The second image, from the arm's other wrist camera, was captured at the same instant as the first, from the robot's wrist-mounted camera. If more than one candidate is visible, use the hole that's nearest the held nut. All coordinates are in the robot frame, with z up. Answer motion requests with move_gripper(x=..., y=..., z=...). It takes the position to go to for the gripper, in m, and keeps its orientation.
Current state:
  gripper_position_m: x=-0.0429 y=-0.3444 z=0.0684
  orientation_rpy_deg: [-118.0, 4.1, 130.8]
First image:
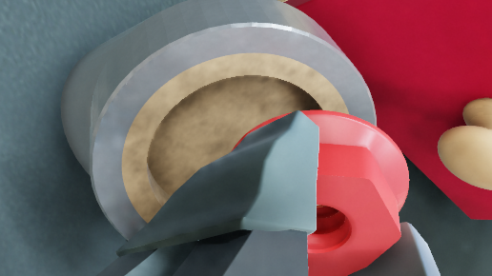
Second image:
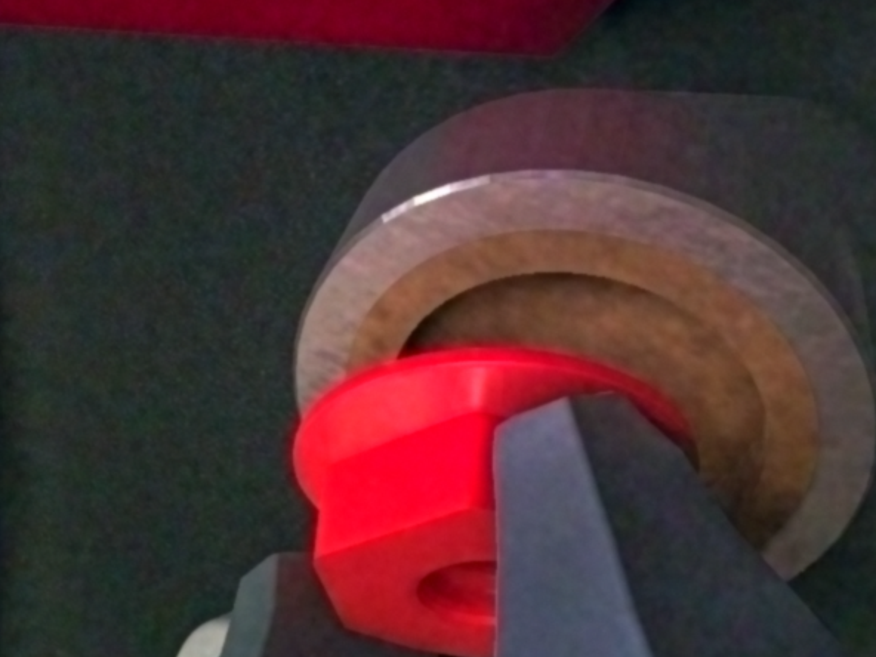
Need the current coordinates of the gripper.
x=-0.0429 y=-0.3444 z=0.0684
